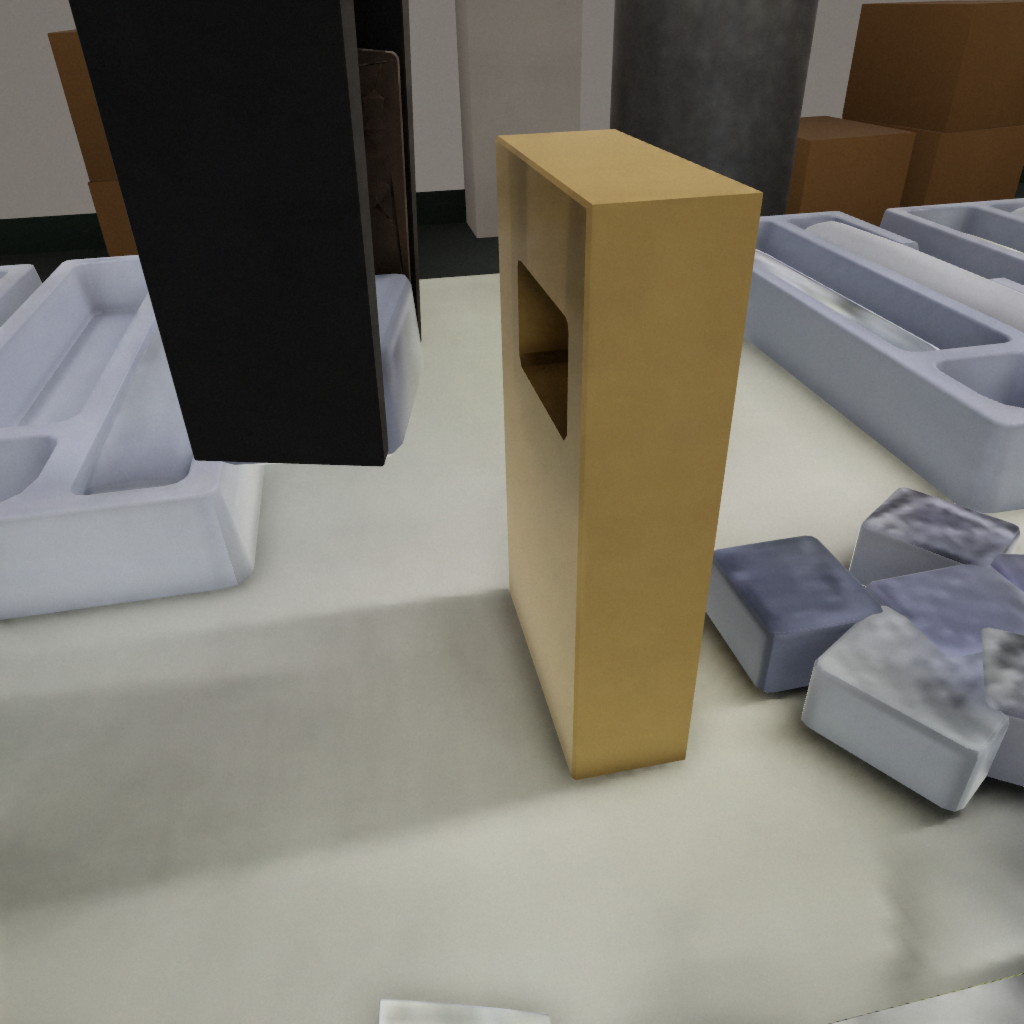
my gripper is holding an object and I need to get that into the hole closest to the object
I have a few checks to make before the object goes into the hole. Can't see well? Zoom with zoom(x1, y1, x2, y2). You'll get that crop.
zoom(350, 210, 680, 540)
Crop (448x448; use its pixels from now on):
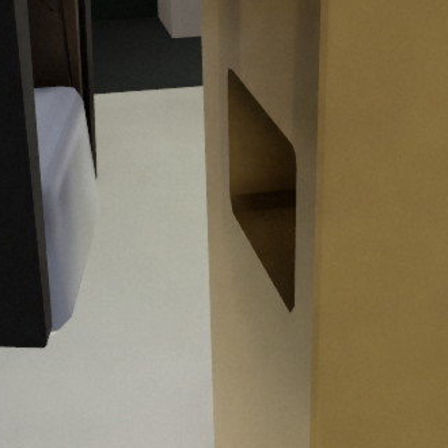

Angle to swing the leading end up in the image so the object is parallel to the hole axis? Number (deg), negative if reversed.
1.7

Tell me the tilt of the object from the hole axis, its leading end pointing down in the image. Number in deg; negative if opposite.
1.7

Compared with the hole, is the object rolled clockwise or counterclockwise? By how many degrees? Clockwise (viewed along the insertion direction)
2.1° clockwise

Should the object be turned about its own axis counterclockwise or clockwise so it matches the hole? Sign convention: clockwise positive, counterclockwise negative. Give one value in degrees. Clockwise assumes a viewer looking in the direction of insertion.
-2.1

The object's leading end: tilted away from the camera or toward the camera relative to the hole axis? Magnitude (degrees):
14.0° toward

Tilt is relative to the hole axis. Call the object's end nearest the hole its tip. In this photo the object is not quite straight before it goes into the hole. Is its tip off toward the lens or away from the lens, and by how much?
Toward the lens, 14.0°

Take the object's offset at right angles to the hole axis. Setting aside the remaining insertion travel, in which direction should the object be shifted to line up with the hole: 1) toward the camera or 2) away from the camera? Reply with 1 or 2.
2

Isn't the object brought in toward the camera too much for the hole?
Yes

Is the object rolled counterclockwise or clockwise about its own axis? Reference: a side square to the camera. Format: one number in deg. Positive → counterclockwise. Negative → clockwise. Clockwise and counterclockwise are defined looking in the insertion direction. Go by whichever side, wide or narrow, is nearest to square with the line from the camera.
-23.8

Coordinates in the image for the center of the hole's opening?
(258, 183)

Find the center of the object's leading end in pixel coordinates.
(77, 202)

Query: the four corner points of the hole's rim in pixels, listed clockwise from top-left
(227, 63), (296, 150), (294, 320), (229, 207)

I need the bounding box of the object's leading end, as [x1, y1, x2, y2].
[42, 82, 104, 338]

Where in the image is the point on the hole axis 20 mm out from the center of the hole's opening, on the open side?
(92, 199)

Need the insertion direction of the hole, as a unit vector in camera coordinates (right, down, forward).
[0.98, -0.13, 0.16]

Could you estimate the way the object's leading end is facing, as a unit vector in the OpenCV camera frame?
[1.00, -0.05, -0.07]

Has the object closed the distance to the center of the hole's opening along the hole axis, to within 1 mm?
No

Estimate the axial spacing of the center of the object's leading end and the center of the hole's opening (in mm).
22.0

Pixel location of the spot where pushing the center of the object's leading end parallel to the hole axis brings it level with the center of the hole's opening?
(266, 183)
